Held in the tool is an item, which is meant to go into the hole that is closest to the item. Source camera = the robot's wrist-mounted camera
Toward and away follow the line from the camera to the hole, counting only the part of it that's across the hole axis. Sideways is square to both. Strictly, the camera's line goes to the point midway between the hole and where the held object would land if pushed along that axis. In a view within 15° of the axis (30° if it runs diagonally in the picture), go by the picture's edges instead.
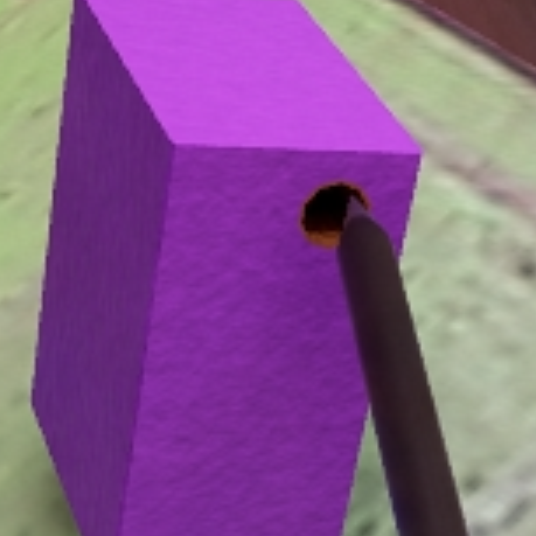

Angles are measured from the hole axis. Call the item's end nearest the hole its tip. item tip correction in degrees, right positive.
-13

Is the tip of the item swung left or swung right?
It's swung right.

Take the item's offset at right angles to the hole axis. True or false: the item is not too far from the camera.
True

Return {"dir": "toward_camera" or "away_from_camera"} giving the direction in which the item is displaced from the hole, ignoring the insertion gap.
{"dir": "toward_camera"}

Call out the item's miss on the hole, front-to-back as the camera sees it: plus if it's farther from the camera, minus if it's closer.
-3.3 mm

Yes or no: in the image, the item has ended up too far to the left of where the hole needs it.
No

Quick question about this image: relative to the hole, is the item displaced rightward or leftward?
It's displaced rightward.
